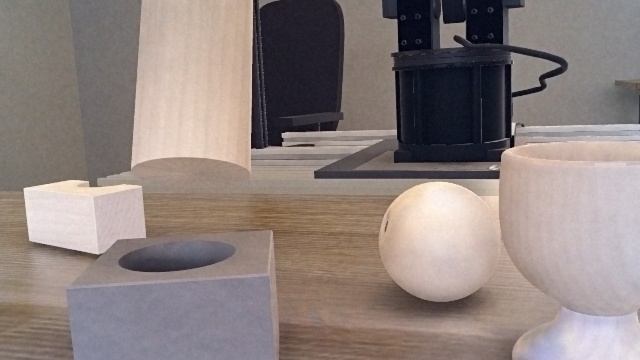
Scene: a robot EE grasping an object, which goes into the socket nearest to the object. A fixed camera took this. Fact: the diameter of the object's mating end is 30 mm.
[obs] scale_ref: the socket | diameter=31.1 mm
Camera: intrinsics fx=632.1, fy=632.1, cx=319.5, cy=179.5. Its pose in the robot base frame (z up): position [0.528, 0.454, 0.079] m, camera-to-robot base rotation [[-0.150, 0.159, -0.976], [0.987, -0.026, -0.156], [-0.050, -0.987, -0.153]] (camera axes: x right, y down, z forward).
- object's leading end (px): [191, 174]
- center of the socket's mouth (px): [178, 254]
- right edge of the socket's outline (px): [235, 248]
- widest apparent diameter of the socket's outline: 118 px
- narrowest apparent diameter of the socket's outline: 29 px
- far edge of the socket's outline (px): [177, 241]
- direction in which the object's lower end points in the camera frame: [0.02, 0.97, -0.25]
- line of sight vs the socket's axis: 75.5°
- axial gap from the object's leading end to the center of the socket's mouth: 22.5 mm
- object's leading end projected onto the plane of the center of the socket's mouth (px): [198, 258]
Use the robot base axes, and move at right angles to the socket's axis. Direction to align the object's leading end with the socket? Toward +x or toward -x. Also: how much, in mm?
-x, 4.1 mm
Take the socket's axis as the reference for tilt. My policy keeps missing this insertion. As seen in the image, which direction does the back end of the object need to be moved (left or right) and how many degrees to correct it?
Left, 6.7 degrees
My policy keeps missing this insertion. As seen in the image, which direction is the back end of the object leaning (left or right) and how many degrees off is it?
Right, 6.7 degrees
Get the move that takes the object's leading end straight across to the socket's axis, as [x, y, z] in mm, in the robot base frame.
[-4.1, -7.3, 0.0]
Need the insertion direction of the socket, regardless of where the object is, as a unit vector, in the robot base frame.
[0.00, 0.00, -1.00]
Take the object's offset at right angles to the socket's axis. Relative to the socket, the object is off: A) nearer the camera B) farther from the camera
A
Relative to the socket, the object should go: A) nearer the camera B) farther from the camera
B
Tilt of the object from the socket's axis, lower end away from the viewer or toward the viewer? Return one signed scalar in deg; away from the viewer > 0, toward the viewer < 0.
-22.6
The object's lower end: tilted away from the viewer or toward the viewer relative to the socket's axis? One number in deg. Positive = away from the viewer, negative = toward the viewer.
-22.6
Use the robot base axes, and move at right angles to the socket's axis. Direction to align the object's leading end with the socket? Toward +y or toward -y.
-y
